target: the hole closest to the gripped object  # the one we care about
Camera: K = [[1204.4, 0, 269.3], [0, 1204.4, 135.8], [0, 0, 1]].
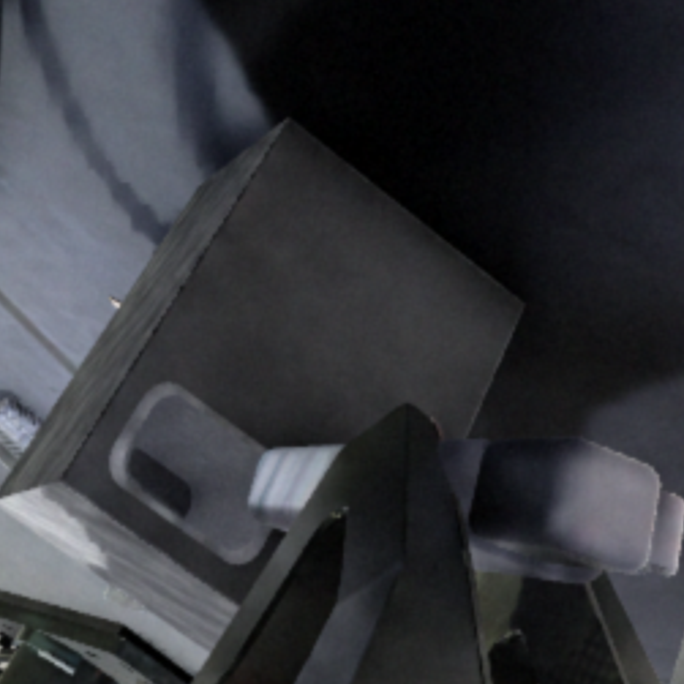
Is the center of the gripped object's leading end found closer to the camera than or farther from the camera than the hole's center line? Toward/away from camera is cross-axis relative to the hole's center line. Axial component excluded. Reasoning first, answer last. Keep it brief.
Leading end at [306, 499], hole at [202, 472]
Gap along the axis ≈ 3.6 mm
Pushed straight in, it lands at [295, 501]
Its miss has a component of 85.9 px farther from the camera
Scale that way ≈ 6.04 px/mm
Offset = 85.9 / 6.04 = 14.2 mm
Answer: Farther
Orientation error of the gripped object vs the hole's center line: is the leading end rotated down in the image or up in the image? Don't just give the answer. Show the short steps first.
Leading end at [306, 499]
50 mm back along its center line: [483, 508]
If it were straight, that would be at [504, 468]
The difference has a component of 35.4 px down in the image
At about 9.24 px/mm, that's 35.4 / 9.24 = 3.8 mm
Its back end leans asin(3.8 / 50) = 4° that way, so its leading end points up in the image
Answer: Up
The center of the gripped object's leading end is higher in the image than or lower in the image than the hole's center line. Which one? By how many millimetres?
Lower, 6.7 mm
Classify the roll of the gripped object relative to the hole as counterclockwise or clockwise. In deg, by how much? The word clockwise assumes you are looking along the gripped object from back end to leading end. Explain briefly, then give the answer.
Across its leading end, its midline runs from [296, 534] to [315, 466]
Matched to the hole, that would run from [289, 530] to [322, 470]
So it's rolled about 15° counterclockwise
Answer: Counterclockwise, 15°
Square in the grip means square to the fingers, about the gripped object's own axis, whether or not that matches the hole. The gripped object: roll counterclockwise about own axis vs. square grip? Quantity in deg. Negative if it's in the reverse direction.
14
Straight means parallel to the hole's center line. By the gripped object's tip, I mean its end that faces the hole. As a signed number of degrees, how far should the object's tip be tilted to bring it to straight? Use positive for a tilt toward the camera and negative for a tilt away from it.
+4°
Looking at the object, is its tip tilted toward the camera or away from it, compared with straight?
away
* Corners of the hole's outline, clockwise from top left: [165, 385], [286, 473], [240, 560], [113, 470]
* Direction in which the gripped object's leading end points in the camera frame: [-0.37, 0.25, 0.89]
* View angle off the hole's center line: 23°
